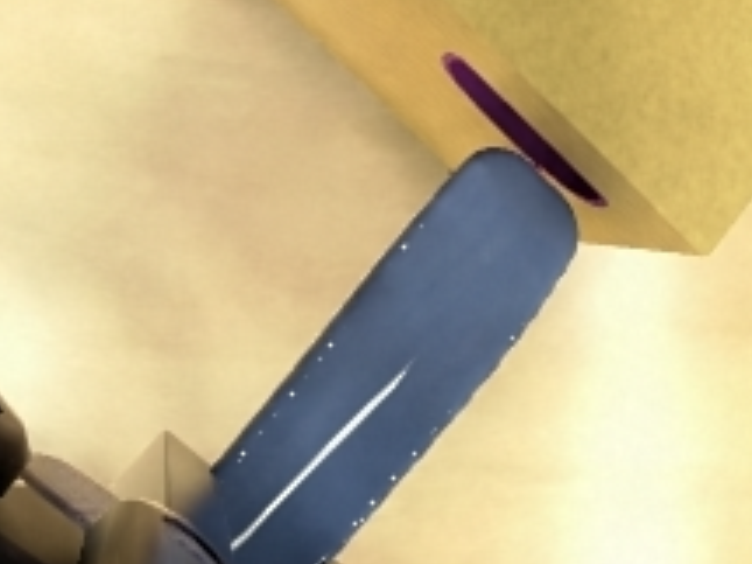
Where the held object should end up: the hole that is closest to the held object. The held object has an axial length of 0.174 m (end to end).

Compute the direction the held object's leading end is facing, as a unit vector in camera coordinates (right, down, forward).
[0.63, -0.70, 0.33]
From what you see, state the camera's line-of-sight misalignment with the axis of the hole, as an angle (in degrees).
75
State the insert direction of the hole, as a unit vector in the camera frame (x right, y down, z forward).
[0.67, -0.72, 0.17]
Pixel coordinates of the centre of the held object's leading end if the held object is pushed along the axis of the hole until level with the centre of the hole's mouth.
[555, 162]
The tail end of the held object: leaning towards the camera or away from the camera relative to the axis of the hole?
towards
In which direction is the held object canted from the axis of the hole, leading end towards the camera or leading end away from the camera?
away
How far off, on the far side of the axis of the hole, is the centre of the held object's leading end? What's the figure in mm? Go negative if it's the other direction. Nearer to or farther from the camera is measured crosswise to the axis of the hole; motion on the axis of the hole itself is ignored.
-0.5
